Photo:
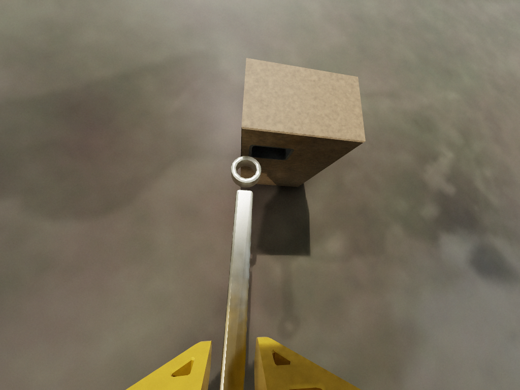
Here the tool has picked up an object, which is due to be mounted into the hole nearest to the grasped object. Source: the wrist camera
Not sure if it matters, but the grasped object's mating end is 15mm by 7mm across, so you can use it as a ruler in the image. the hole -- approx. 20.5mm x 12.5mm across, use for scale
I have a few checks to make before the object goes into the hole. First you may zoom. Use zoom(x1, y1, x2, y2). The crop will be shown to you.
zoom(150, 70, 340, 260)
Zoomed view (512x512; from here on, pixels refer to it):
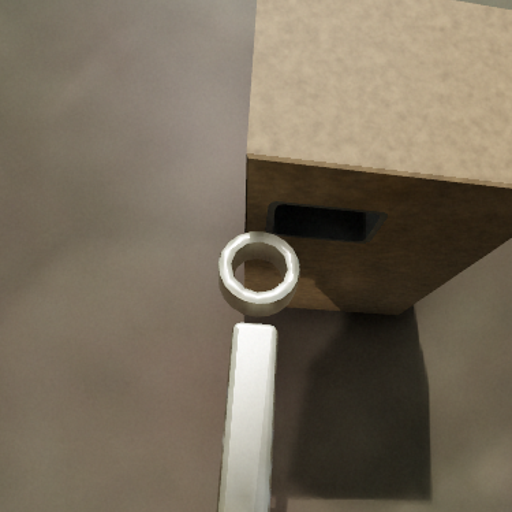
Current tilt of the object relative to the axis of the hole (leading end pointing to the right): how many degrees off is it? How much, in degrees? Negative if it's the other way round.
0
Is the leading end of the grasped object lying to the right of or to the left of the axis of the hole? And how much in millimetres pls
Left, 12 mm
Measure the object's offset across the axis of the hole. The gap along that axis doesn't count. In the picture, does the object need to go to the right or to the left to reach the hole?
It needs to go to the right.
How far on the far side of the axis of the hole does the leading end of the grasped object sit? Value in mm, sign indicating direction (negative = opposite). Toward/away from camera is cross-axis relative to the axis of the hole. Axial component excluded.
-4
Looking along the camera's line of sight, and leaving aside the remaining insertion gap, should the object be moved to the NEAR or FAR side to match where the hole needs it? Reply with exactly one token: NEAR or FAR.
FAR
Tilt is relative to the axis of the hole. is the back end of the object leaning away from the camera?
no
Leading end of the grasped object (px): (260, 239)
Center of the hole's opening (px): (323, 224)
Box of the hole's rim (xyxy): [271, 203, 382, 242]
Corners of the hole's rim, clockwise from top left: (276, 203), (382, 214), (363, 242), (271, 233)
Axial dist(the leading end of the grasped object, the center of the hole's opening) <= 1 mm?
No
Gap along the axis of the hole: 6 mm
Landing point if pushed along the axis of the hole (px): (262, 212)
